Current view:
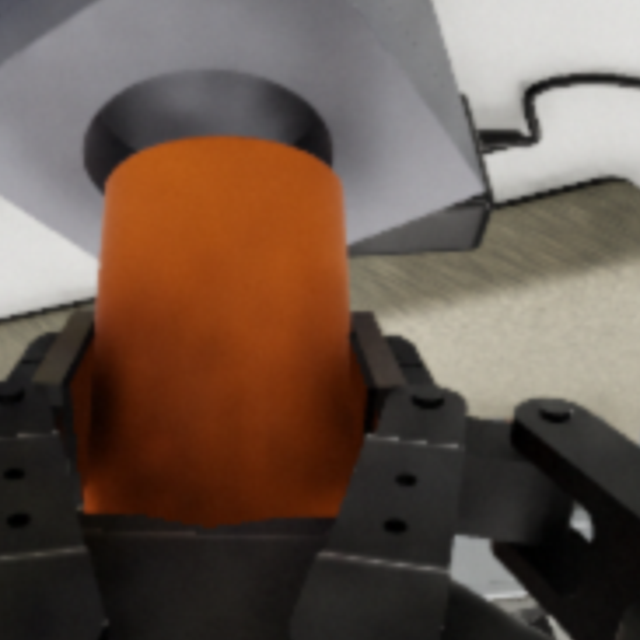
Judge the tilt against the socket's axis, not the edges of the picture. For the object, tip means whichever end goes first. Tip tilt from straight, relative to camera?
10.5° toward the camera.
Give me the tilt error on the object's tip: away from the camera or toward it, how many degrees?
Toward the camera, 10.5°
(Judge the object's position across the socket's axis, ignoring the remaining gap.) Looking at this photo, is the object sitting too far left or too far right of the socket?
It's sitting too far right.
